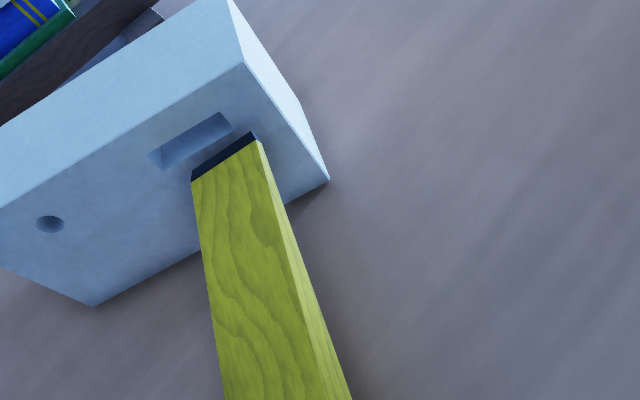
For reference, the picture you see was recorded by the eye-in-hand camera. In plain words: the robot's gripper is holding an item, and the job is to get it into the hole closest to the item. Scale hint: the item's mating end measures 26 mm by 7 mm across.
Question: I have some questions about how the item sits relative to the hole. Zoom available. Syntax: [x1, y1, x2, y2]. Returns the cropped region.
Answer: [0, 20, 380, 400]
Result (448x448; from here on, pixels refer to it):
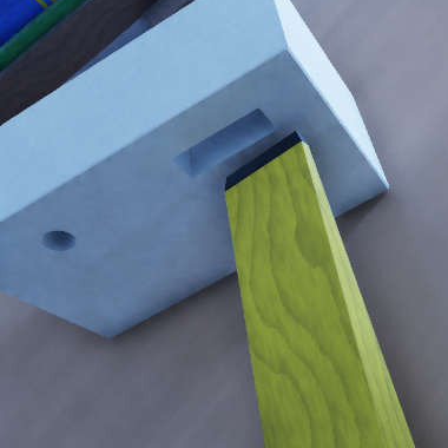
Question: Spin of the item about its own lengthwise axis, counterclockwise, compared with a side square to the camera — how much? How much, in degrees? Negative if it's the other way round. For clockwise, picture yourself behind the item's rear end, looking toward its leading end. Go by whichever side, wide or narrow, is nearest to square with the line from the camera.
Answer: 32
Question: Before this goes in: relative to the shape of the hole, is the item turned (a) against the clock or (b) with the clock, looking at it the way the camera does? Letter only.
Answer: a
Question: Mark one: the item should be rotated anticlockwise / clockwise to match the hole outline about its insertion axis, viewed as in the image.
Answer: clockwise
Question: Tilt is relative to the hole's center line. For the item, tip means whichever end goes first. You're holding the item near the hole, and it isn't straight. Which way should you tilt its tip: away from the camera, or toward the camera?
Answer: away
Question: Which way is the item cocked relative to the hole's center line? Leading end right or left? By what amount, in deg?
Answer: left, 4°
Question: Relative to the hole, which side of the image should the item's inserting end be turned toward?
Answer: Right
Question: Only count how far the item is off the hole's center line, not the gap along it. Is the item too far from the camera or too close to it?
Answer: Too far from the camera, by 0.7 mm.
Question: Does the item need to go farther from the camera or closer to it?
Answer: Closer to the camera, by 0.7 mm.
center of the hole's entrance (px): [224, 144]
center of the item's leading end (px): [261, 154]
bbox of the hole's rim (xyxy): [169, 107, 277, 178]
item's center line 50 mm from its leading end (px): [308, 333]
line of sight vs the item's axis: 52°
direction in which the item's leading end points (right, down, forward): [-0.30, -0.82, 0.48]
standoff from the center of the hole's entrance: 5.0 mm
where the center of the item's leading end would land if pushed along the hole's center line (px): [259, 142]
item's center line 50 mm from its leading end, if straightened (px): [292, 315]
